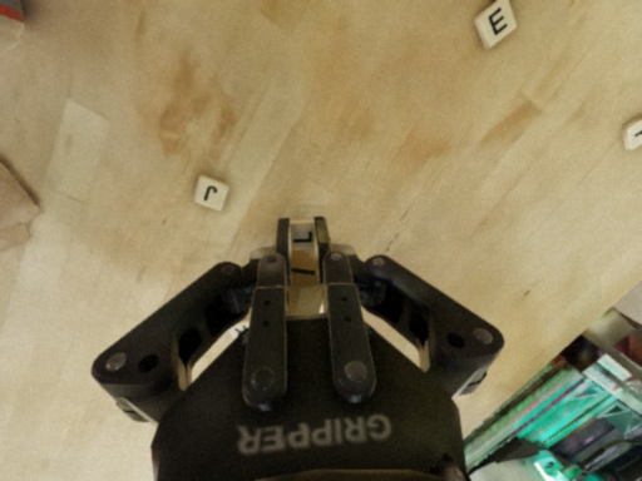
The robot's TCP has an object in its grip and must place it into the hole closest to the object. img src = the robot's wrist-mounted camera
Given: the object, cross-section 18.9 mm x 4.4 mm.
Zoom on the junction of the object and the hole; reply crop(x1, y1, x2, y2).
crop(230, 190, 360, 320)
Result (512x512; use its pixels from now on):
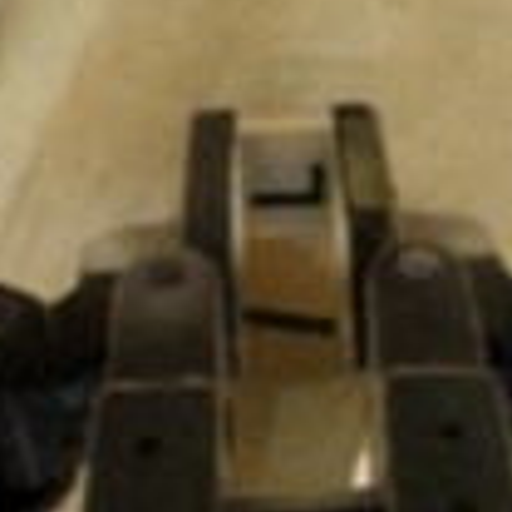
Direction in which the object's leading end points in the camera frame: [0.00, 0.87, 0.49]
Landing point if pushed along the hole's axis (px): (275, 302)
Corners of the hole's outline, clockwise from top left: (214, 301), (337, 320), (340, 338), (213, 319)
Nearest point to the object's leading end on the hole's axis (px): (293, 247)
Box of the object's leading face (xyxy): [232, 222, 349, 240]
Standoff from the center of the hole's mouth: 12.9 mm
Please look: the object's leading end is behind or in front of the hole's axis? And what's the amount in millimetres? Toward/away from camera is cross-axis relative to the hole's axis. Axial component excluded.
Behind, 5.8 mm
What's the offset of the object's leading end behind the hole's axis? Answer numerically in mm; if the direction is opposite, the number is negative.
+5.8
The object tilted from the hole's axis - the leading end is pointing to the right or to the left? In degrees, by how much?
Right, 12 degrees
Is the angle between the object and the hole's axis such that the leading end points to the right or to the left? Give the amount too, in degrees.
Right, 12 degrees
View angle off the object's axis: 59 degrees
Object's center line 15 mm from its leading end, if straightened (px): (309, 144)
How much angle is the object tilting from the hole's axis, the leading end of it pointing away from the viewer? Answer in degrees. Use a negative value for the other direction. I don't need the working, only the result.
+8
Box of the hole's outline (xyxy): [213, 301, 340, 338]
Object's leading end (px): (290, 231)
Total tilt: 15 degrees
